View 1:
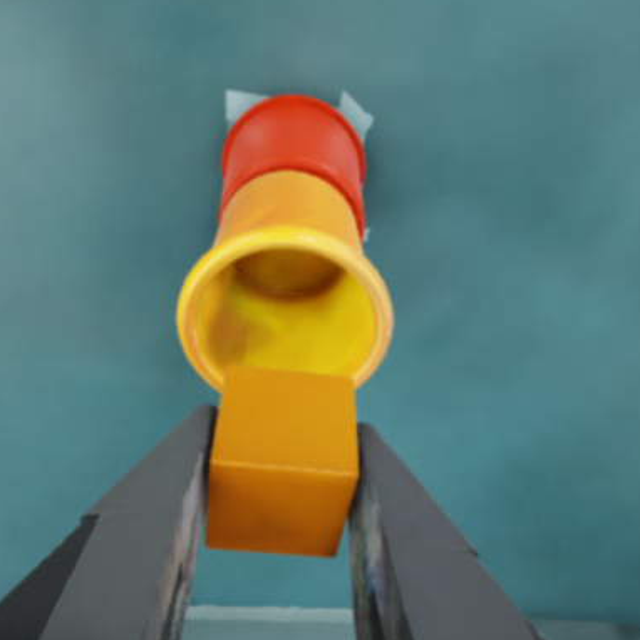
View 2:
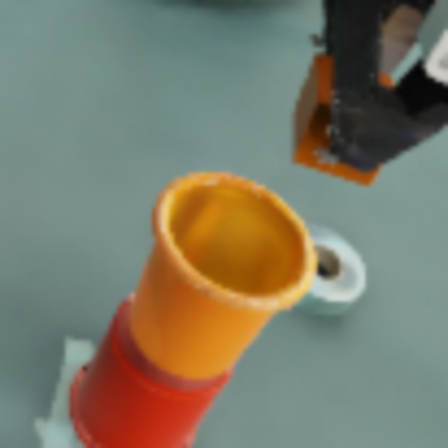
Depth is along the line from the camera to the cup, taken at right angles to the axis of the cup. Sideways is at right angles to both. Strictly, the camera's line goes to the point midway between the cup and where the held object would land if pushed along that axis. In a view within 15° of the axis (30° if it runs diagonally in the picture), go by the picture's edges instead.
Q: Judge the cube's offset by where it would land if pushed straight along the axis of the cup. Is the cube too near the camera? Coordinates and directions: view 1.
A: Yes
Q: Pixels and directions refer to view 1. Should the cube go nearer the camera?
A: No
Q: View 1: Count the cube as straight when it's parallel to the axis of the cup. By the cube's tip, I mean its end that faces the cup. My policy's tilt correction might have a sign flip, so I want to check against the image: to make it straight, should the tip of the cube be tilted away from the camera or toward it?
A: The tip should be tilted away from the camera.
